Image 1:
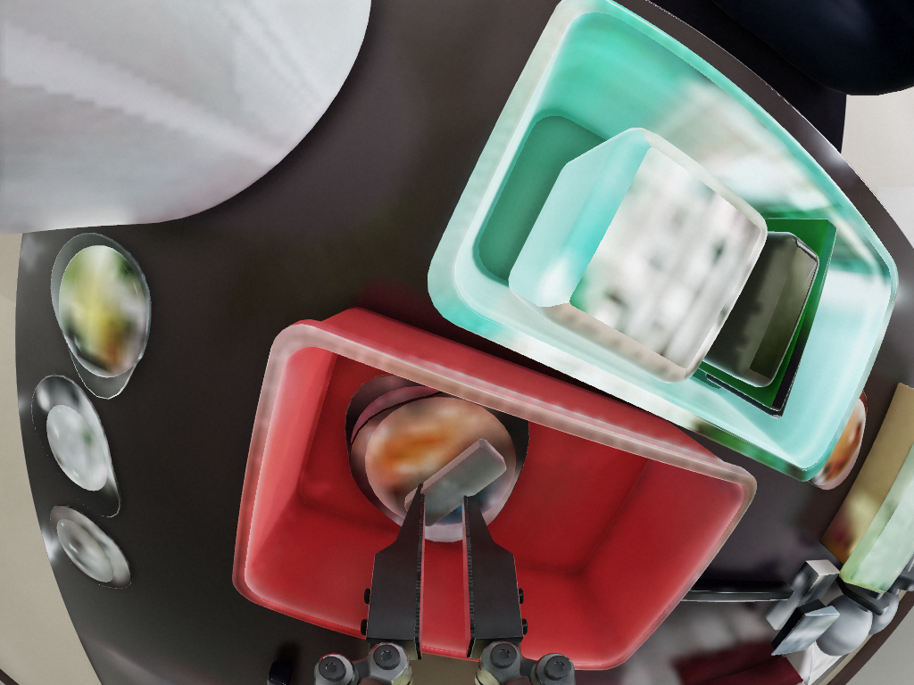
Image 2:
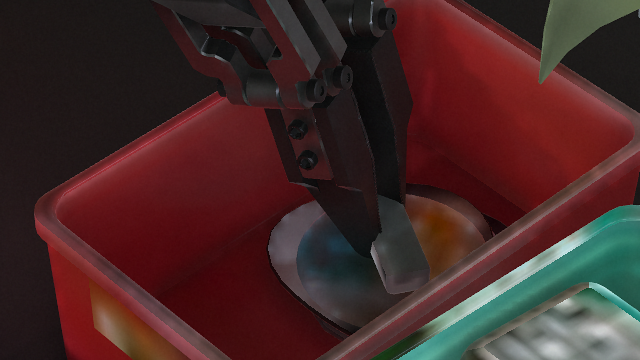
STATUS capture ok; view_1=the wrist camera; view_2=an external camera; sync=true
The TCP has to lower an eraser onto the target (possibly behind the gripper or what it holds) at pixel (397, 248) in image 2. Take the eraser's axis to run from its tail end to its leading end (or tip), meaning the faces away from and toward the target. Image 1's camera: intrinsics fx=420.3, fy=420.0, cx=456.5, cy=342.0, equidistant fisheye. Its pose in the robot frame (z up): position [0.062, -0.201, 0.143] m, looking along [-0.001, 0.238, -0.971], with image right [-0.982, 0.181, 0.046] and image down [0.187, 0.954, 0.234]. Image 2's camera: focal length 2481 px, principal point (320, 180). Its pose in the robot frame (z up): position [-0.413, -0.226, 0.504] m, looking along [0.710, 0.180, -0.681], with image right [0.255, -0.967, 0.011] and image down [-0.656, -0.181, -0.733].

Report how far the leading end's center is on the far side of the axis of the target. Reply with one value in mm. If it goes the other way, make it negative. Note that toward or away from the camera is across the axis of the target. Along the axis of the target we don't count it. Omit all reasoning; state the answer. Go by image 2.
-6
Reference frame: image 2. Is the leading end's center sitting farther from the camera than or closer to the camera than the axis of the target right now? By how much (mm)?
closer, 6 mm
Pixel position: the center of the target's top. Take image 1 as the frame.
(436, 471)
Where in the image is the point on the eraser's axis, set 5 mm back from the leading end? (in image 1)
(454, 485)
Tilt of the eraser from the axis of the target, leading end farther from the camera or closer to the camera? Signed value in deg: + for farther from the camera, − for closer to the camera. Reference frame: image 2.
1
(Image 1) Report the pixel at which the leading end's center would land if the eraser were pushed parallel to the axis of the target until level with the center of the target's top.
(453, 470)
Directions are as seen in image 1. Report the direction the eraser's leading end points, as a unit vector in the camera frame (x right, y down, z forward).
[-0.05, -0.22, 0.98]
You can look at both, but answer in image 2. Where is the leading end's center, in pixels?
(390, 249)
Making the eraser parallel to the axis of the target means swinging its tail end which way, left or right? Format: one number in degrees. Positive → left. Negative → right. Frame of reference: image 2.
1
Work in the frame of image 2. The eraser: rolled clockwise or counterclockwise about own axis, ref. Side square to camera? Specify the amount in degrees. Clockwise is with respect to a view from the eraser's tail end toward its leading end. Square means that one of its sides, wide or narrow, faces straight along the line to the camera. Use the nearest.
counterclockwise, 19°
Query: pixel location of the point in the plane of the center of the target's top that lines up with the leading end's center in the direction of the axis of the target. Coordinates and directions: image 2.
(389, 262)
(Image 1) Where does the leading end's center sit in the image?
(453, 477)
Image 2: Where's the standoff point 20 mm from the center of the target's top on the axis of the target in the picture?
(399, 197)
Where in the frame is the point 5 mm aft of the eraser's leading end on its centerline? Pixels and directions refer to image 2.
(391, 237)
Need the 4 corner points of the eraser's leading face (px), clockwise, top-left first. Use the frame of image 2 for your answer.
(351, 210), (392, 202), (430, 290), (387, 298)
